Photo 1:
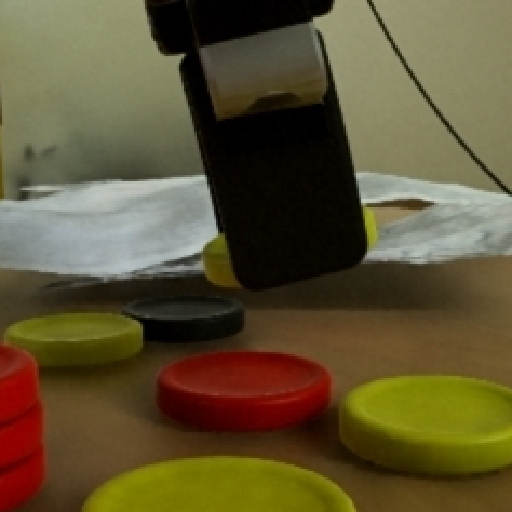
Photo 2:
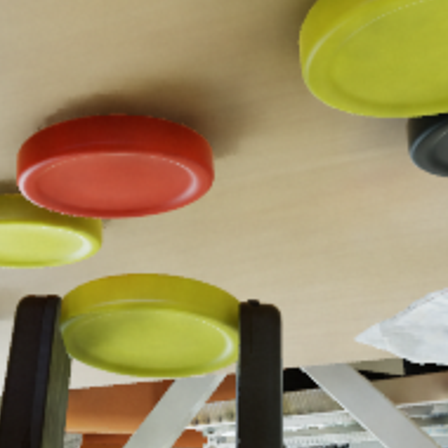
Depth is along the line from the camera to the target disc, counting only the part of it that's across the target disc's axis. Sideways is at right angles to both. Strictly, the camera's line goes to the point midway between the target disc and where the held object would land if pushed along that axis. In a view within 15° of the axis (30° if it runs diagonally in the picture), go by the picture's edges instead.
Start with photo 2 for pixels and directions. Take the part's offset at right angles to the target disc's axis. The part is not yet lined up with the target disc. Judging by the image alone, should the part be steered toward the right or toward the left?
Toward the left

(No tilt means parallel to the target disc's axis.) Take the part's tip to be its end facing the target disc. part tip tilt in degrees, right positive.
5

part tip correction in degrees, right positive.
-5

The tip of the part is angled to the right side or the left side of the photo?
It is angled to the right side.

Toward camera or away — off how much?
9.2 mm away from the camera.

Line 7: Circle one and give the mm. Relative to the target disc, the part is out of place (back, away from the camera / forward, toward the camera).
Back, away from the camera, 9.2 mm

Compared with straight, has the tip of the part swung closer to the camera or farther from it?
farther

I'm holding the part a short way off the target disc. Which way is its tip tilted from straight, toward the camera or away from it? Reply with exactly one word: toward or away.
away
